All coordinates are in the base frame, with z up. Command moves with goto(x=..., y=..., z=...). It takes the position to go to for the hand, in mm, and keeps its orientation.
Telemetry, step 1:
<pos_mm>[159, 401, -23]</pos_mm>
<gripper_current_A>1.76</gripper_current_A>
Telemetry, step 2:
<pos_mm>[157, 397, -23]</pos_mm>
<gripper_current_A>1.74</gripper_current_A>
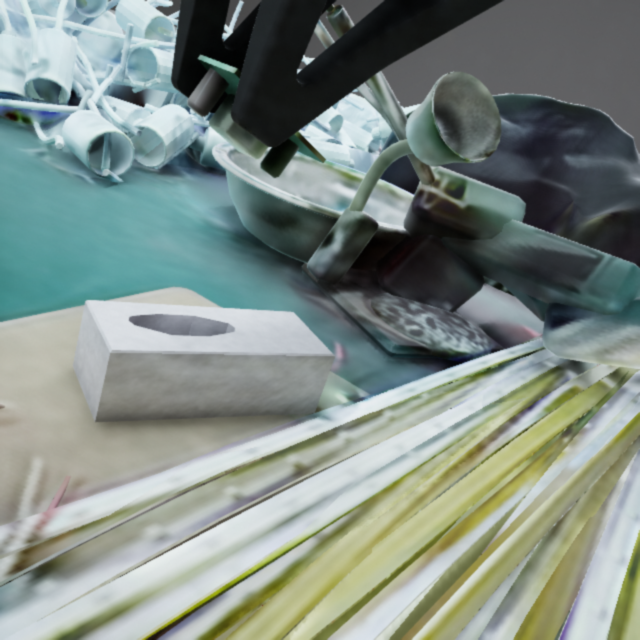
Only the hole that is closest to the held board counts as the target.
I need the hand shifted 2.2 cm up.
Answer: goto(x=157, y=397, z=-1)
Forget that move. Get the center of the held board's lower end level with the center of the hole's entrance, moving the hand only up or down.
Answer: goto(x=157, y=397, z=-76)
